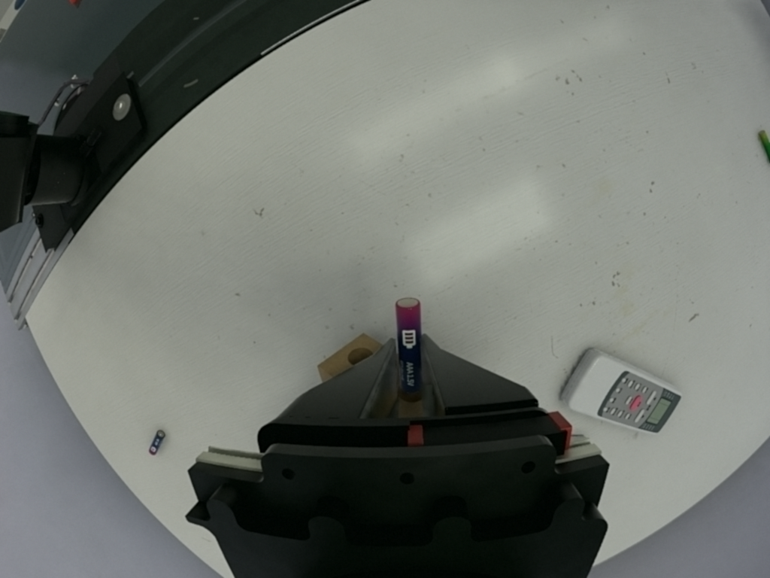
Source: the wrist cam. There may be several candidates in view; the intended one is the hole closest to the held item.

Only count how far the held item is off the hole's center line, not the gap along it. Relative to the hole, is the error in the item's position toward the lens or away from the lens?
Toward the lens
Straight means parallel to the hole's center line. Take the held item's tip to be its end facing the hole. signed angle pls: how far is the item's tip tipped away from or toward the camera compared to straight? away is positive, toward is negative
-10.3°
